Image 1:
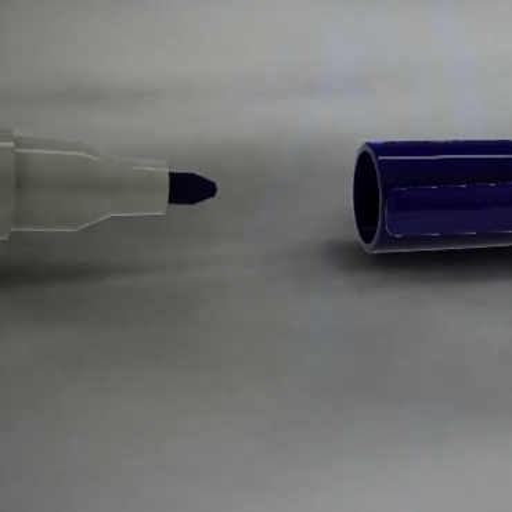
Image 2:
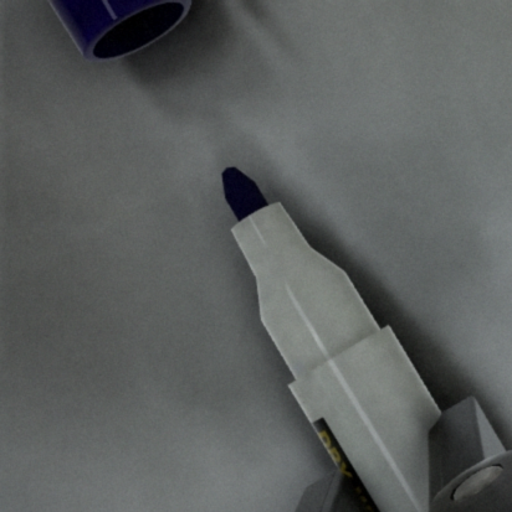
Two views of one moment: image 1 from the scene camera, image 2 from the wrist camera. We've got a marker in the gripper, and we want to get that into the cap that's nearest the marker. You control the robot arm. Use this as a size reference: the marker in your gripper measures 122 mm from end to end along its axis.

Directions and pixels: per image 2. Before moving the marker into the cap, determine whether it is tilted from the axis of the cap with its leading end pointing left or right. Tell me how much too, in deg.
1° right

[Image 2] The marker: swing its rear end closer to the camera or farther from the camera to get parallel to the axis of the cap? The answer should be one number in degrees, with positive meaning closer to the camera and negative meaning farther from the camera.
-3

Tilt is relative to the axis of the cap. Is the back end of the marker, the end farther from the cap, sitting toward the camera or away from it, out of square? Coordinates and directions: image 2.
Toward the camera

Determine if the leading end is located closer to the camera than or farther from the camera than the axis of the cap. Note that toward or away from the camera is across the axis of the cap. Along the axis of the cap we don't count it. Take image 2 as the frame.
closer

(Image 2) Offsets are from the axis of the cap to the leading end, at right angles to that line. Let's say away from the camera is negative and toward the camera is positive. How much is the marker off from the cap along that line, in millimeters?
+2.1 mm
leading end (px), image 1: (217, 189)
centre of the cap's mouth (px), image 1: (366, 197)
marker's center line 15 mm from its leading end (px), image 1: (108, 186)
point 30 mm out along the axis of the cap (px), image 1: (155, 204)
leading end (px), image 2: (226, 167)
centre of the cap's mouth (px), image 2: (139, 30)
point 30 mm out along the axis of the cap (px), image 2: (261, 224)
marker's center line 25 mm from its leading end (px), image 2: (324, 331)
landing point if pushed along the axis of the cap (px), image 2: (137, 25)
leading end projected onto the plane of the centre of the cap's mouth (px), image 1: (367, 184)

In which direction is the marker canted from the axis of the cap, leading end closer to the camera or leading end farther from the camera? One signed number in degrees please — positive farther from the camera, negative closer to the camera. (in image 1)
0
